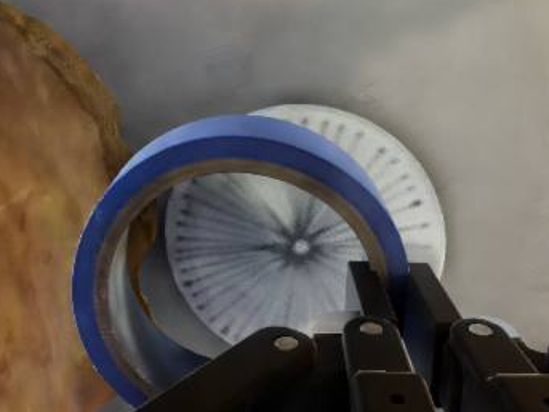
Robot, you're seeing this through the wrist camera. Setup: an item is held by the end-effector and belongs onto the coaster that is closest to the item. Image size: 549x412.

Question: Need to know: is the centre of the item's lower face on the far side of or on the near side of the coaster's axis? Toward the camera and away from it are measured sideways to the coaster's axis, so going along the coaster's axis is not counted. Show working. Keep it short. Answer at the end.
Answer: Leading end at (244, 262), coaster at (300, 246)
Gap along the axis ≈ 33.4 mm
Pushed straight on, it lands at (261, 221)
Its miss has a component of 11.8 px to the near side
Scale that way ≈ 2.49 px/mm
Offset = 11.8 / 2.49 = 4.7 mm
Answer: Near side
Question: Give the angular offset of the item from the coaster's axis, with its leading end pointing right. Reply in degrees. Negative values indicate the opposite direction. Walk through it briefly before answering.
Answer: Leading end at (244, 262)
20 mm back along its center line: (240, 295)
If it were straight, that would be at (231, 294)
The difference has a component of 9.0 px right
At about 3.57 px/mm, that's 9.0 / 3.57 = 2.5 mm
Its rear end leans asin(2.5 / 20) = 7° that way, so its leading end points left
Answer: -7
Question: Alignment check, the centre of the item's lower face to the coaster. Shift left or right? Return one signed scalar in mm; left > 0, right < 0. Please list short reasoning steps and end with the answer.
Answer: Leading end at (244, 262), coaster at (300, 246)
Gap along the axis ≈ 33.4 mm
Pushed straight on, it lands at (261, 221)
Its miss has a component of 44.8 px left
Scale that way ≈ 2.72 px/mm
Offset = 44.8 / 2.72 = 16.5 mm
Answer: -16.5
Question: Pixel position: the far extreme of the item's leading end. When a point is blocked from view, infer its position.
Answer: (208, 384)
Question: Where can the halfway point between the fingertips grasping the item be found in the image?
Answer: (385, 293)
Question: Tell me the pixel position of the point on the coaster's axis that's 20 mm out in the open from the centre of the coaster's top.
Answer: (295, 271)
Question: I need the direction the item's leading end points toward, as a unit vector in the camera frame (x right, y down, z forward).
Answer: [0.00, -0.30, 0.95]
